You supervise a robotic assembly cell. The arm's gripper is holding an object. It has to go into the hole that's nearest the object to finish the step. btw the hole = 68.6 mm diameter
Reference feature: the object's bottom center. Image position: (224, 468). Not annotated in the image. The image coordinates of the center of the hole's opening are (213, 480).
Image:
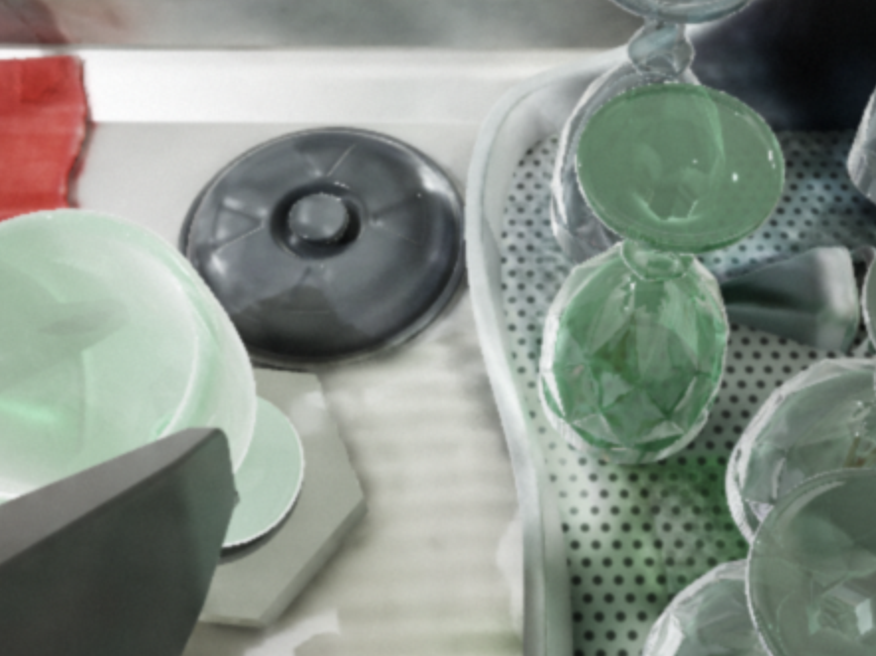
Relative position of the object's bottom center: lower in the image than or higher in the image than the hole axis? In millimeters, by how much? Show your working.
Bottom at (224, 468), hole at (213, 480)
Gap along the axis ≈ 6.6 mm
Pushed straight in, it lands at (229, 473)
Its miss has a component of 7.3 px up in the image
Scale that way ≈ 2.24 px/mm
Offset = 7.3 / 2.24 = 3.3 mm
Answer: 3.3 mm higher
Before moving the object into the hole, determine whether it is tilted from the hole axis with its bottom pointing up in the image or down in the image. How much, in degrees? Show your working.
Bottom at (224, 468)
50 mm back along its center line: (184, 442)
If it were straight, that would be at (184, 417)
The difference has a component of 24.5 px down in the image
At about 2.54 px/mm, that's 24.5 / 2.54 = 9.6 mm
Its upper end leans asin(9.6 / 50) = 11° that way, so its bottom points up in the image
Answer: 11° up
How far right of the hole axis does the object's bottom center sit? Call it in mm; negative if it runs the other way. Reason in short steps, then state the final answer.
Bottom at (224, 468), hole at (213, 480)
Gap along the axis ≈ 6.6 mm
Pushed straight in, it lands at (229, 473)
Its miss has a component of 14.3 px right
Scale that way ≈ 2.38 px/mm
Offset = 14.3 / 2.38 = 6.0 mm
Answer: 6.0
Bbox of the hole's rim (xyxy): [130, 407, 295, 559]
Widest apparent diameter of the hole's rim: 171 px
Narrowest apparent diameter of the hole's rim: 145 px
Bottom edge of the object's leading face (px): (217, 546)
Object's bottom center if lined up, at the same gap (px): (209, 475)
